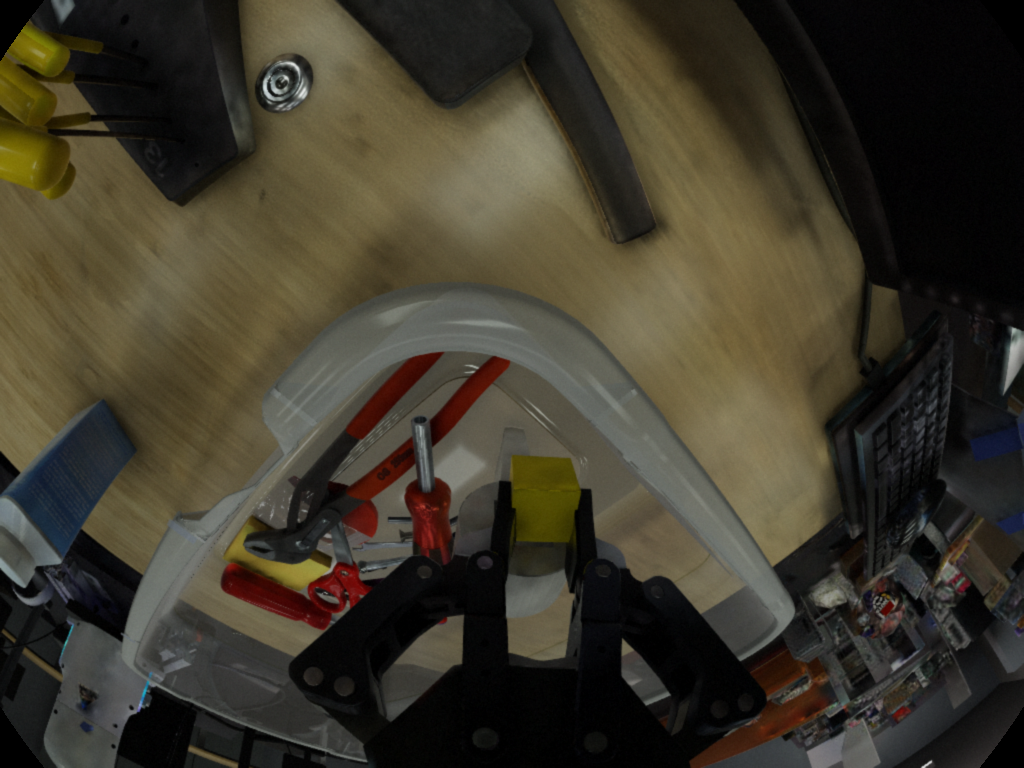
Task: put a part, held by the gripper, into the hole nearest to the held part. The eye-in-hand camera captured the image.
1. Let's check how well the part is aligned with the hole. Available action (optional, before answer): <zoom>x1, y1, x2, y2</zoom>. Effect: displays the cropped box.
<zoom>430, 430, 610, 610</zoom>
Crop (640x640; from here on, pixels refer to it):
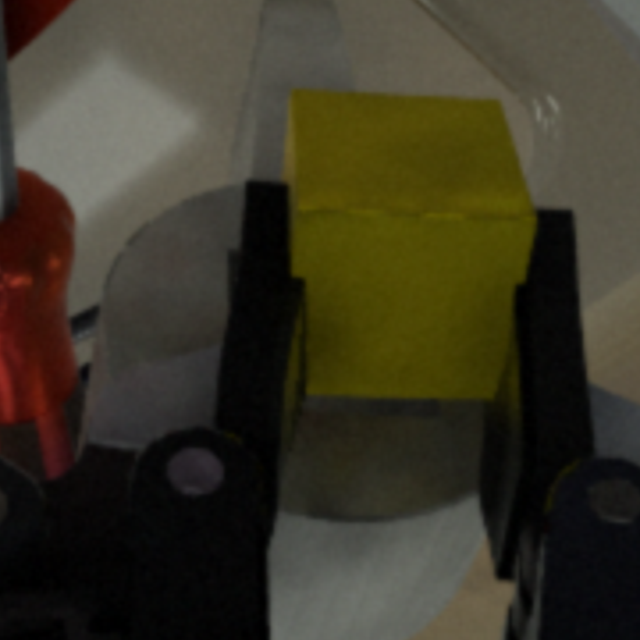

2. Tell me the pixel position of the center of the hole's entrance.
[330, 331]

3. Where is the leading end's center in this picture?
[381, 328]

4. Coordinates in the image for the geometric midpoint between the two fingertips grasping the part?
[397, 261]

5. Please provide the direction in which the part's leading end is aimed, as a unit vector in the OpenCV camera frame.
[-0.09, 0.94, 0.33]

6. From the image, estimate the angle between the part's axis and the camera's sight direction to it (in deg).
52°

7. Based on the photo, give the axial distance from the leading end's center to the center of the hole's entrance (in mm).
12.7 mm

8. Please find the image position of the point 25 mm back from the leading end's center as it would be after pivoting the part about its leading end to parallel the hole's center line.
[432, 175]

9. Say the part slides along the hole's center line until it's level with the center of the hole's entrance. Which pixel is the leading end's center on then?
[358, 395]

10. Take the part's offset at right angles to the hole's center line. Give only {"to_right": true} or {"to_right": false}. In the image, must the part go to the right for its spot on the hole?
{"to_right": false}

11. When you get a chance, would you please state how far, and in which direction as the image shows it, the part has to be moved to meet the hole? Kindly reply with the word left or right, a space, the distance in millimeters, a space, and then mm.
left 5.8 mm

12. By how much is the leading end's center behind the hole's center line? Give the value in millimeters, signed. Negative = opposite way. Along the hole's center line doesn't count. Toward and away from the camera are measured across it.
-9.0

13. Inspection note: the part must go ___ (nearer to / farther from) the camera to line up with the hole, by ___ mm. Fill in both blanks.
Farther from, 9.0 mm

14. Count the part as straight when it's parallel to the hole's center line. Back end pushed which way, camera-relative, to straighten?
Toward the camera.

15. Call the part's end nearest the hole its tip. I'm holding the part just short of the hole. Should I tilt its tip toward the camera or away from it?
Away from the camera.

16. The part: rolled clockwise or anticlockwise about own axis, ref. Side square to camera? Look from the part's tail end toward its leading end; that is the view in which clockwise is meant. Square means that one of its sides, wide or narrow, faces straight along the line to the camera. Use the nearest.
anticlockwise

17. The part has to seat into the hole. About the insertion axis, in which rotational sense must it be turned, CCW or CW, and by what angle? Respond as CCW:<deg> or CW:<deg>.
CCW:2

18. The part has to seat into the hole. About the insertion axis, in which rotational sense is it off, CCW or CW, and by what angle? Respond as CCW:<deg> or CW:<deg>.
CW:2

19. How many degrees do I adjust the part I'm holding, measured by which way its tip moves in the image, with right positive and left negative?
-8°

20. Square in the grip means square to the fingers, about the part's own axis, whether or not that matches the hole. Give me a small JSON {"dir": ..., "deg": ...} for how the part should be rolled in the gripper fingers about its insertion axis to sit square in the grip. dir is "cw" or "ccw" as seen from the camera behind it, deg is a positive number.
{"dir": "cw", "deg": 5}

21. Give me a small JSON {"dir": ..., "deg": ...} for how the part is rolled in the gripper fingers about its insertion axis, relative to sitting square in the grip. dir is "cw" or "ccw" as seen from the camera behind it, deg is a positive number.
{"dir": "ccw", "deg": 5}
